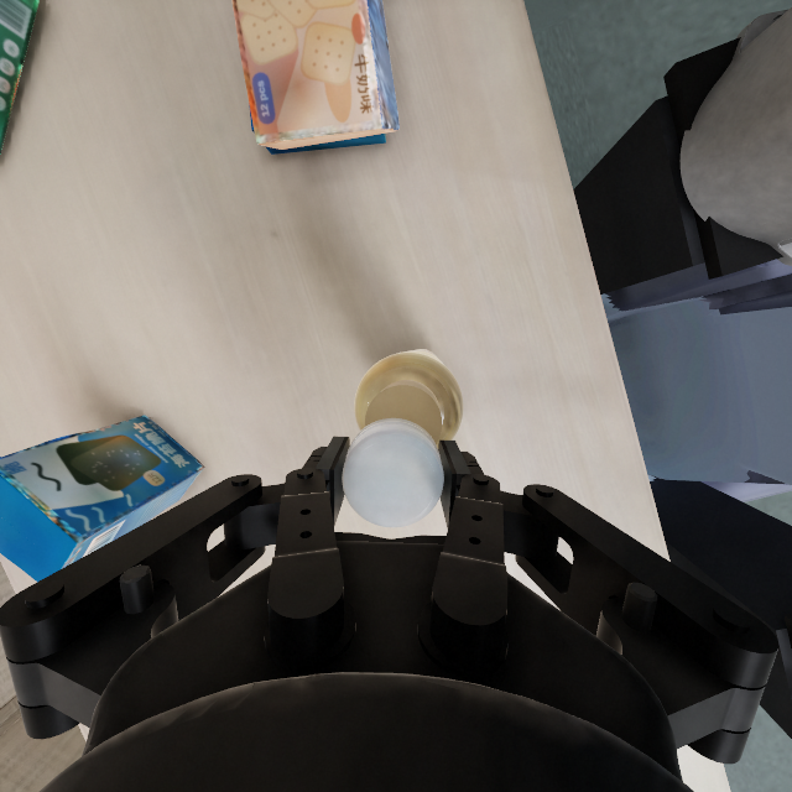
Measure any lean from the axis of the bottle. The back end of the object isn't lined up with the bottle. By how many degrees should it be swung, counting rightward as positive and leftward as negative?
-5°
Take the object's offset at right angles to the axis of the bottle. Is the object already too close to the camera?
No
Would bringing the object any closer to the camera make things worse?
No
